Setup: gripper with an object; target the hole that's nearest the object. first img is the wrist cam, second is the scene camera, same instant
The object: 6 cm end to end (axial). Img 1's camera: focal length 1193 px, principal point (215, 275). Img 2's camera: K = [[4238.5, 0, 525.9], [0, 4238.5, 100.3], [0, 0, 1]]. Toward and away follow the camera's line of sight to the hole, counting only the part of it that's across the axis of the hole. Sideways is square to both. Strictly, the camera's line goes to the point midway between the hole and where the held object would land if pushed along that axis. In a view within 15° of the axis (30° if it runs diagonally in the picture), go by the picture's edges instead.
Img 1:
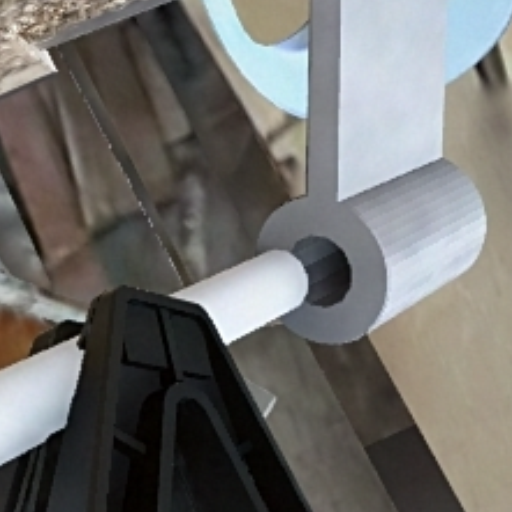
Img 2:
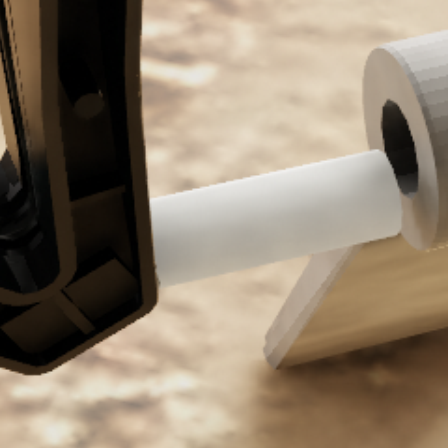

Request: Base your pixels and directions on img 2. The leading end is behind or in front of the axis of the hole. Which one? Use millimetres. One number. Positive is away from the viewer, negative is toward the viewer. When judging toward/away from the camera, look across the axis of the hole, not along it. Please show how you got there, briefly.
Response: Img 2: leading end at (387, 192), hole at (399, 149)
Img 1: leading end at (280, 279), hole at (318, 271)
Let g be the gap along the axis, d the offset away from img 2's camera, and s the offset downward in img 2
s ≈ 3.6 mm
In img 2 it looks 2.0 mm out along the axis: 0.96 g + 0.3 d = 2.0
In img 1 it looks 4.8 mm out along the axis: 0.56 g - 0.62 d + 0.56 s = 4.8
Solving: g = 2.7 mm, d = -2.0 mm
Answer: -2.0
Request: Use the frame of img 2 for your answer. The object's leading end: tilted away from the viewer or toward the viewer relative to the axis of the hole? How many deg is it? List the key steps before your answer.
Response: Leading end at (387, 192)
20 mm back along its center line: (177, 238)
If it were straight, that would be at (178, 241)
The difference has a component of 1.0 px away from the viewer
At about 2.72 px/mm, that's 1.0 / 2.72 = 0.4 mm
Its tail end leans asin(0.4 / 20) = 1° that way, so its leading end points toward the viewer
Answer: 1° toward
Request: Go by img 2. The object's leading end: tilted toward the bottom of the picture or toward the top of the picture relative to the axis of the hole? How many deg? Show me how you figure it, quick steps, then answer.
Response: Leading end at (387, 192)
20 mm back along its center line: (177, 238)
If it were straight, that would be at (178, 241)
The difference has a component of 2.7 px toward the top of the picture
At about 11.18 px/mm, that's 2.7 / 11.18 = 0.2 mm
Its tail end leans asin(0.2 / 20) = 1° that way, so its leading end points toward the bottom of the picture
Answer: 1° down
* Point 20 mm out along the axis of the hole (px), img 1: (230, 316)
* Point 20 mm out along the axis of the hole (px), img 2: (193, 197)
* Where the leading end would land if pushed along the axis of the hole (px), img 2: (415, 185)
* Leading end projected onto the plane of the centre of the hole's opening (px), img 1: (291, 274)
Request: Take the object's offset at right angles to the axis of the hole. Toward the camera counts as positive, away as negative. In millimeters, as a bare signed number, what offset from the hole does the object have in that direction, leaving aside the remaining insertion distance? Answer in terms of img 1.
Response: -3.9
